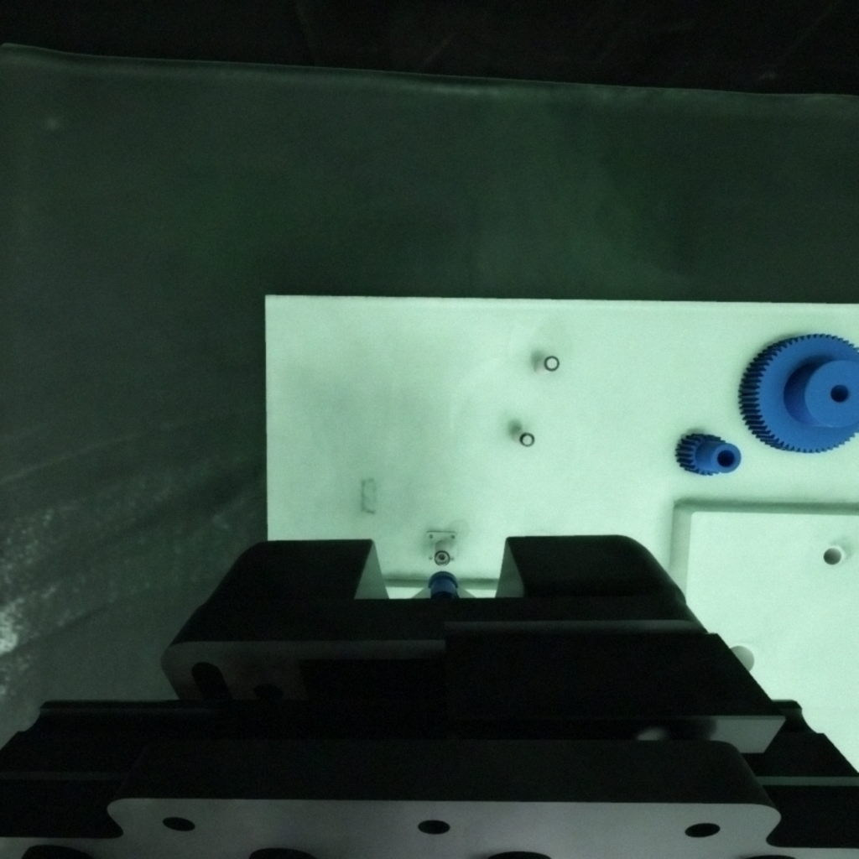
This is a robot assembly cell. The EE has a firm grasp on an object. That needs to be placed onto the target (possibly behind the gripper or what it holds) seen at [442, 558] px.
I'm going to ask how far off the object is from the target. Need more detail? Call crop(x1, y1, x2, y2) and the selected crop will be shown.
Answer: crop(400, 530, 500, 630)
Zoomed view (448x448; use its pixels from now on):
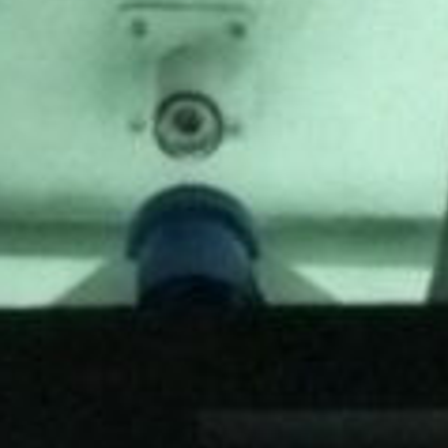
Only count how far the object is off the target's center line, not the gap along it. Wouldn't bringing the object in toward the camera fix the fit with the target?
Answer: Yes
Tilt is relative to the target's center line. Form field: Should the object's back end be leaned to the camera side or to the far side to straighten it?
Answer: The back end should be leaned 5° to the camera side.
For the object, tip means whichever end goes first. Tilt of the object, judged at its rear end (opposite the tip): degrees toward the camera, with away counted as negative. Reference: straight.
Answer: -5°
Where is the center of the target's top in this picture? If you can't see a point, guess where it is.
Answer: (188, 128)
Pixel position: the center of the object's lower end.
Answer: (192, 243)
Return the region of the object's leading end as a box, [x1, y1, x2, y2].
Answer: [125, 181, 260, 305]
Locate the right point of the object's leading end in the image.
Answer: (260, 241)
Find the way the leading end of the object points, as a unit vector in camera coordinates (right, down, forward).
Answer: [0.03, -0.15, 0.99]
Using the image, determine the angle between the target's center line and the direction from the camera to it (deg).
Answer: 25
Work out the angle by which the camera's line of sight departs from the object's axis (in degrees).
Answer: 34
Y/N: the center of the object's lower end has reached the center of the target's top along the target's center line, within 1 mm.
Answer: no
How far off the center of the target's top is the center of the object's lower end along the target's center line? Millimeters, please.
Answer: 18 mm
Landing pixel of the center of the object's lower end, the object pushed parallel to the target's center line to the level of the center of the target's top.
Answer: (189, 162)
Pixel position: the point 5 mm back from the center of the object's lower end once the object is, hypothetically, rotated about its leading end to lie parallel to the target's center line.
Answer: (193, 269)
